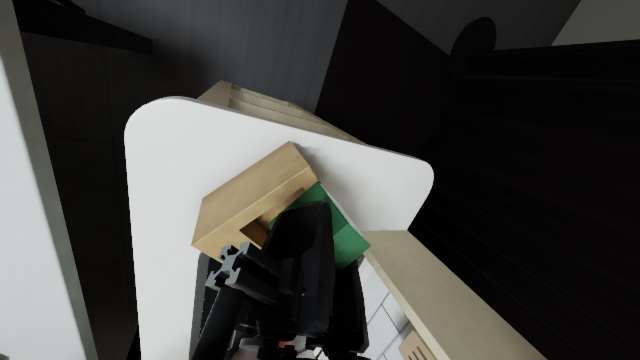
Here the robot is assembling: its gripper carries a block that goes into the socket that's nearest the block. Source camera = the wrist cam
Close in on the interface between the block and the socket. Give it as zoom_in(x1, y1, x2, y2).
zoom_in(210, 120, 400, 310)
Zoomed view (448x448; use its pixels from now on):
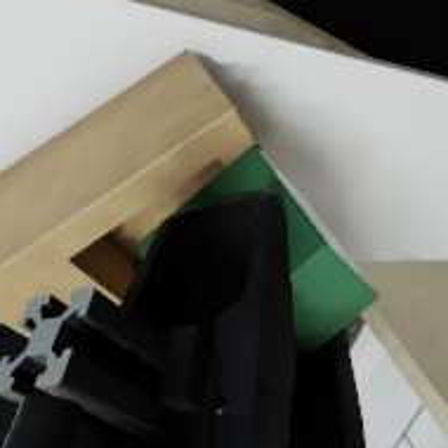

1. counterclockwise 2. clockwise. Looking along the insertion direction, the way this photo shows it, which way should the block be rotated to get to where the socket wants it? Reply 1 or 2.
2

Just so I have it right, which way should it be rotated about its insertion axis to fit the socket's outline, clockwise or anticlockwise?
Clockwise

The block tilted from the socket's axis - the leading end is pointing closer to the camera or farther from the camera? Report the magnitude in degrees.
Closer, 1 degree

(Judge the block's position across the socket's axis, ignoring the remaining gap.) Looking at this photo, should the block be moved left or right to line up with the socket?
It should be moved left.

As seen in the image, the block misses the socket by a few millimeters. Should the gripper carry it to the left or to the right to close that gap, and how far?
To the left, 13.7 mm

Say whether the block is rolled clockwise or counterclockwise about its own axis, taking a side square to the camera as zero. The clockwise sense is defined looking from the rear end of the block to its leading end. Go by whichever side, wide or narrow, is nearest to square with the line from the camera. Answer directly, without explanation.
Counterclockwise

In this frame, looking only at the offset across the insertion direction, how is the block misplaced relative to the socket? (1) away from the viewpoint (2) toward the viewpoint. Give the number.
2

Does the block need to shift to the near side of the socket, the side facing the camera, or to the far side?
far
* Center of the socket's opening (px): (177, 243)
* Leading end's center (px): (224, 217)
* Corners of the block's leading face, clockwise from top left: (136, 242), (253, 142), (302, 196), (200, 282)
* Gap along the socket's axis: 1.2 mm
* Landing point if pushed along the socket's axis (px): (223, 215)
